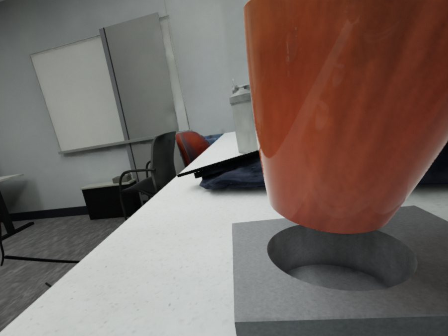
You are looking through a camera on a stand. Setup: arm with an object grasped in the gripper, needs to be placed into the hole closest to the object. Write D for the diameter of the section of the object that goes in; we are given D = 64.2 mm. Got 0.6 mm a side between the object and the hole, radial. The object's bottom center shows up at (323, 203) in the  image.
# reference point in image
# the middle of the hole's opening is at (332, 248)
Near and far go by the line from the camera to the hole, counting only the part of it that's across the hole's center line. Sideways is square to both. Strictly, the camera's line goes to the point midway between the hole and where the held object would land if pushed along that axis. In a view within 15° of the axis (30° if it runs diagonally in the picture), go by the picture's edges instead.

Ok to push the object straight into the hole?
No. Tilt the object's upper end 10° to the left and 7° away from the viewer, pivoting on its bottom. Move the object 3 mm to the right and 7 mm away from the viewer. Then slide it straight in.
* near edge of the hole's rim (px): (334, 289)
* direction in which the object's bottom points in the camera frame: [0.05, 0.90, 0.43]
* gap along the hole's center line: 27 mm
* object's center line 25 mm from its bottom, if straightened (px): (321, 150)
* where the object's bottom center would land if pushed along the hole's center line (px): (325, 255)
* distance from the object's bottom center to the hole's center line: 8 mm
